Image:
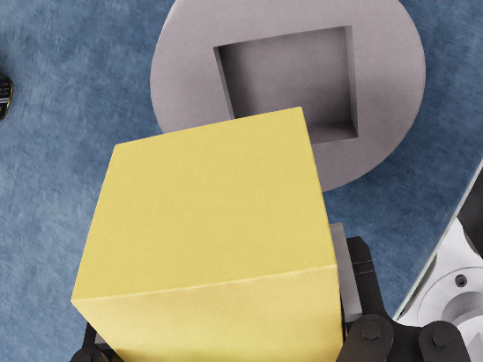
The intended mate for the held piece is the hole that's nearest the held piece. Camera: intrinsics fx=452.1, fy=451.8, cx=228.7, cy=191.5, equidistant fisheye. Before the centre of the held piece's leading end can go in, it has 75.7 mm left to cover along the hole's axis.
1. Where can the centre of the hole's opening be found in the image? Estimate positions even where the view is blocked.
[291, 94]
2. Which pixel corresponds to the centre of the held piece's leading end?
[227, 194]
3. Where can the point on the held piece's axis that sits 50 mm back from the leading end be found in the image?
[227, 299]
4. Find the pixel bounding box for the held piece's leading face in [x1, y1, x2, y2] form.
[114, 105, 321, 260]
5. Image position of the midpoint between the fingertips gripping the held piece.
[229, 256]
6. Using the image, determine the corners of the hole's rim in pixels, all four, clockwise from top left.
[212, 47], [351, 25], [358, 137], [239, 155]
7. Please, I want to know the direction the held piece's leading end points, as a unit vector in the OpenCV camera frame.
[0.00, -0.68, 0.74]
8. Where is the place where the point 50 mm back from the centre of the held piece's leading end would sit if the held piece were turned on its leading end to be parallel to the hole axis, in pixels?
[226, 298]
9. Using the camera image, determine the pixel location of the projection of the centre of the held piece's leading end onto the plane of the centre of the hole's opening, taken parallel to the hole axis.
[228, 98]
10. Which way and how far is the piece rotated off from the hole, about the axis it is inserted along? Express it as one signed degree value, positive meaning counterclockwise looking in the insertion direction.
+2°
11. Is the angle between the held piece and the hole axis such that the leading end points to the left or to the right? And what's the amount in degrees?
0°
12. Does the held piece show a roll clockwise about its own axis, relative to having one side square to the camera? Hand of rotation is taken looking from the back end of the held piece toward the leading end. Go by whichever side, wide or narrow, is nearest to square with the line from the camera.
No
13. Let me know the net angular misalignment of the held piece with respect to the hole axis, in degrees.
0°
